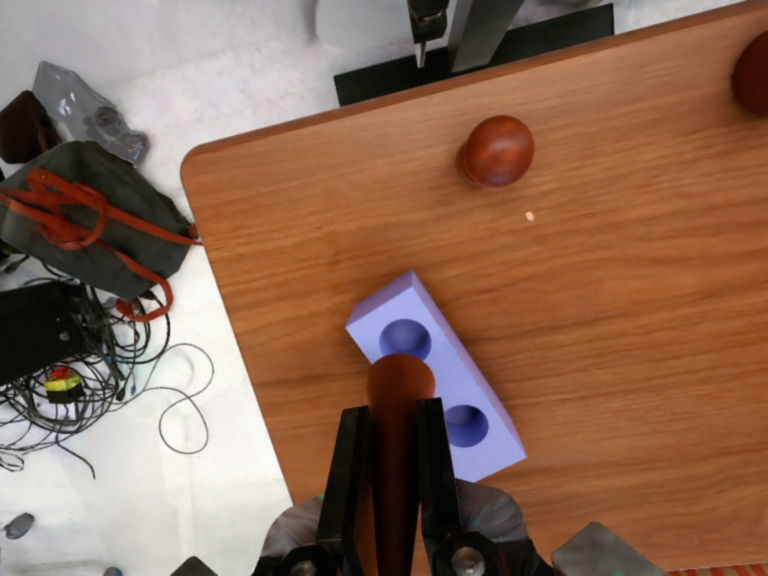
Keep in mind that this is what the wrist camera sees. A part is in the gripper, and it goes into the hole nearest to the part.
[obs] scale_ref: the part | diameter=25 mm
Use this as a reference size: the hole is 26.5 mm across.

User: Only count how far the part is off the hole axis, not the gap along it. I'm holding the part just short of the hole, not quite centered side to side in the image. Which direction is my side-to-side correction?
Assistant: Rightward.
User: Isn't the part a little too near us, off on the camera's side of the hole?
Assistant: Yes
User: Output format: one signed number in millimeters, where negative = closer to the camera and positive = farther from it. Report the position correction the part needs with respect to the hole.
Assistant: 9
